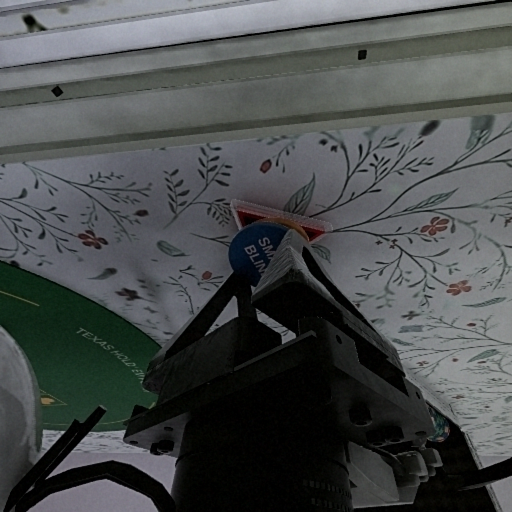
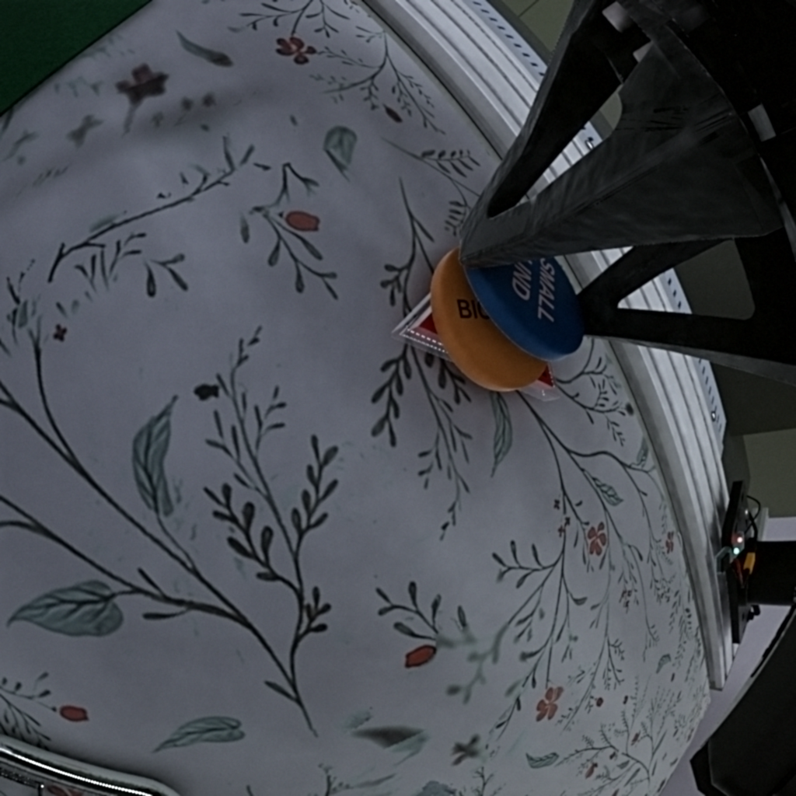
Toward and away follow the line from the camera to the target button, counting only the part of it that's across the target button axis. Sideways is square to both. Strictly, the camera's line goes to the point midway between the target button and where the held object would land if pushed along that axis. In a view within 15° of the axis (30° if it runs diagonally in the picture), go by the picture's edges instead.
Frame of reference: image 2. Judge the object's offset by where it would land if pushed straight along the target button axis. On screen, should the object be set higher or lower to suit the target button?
lower

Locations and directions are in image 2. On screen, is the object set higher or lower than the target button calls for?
higher

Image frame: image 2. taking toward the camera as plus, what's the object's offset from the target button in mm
-4 mm

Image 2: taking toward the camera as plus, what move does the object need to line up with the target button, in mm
+4 mm

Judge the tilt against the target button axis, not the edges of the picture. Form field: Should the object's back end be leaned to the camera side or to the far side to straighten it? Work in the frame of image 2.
The back end should be leaned 8.2° to the camera side.

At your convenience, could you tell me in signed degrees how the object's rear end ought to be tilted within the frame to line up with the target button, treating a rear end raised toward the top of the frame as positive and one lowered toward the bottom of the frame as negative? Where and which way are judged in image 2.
-9.4°
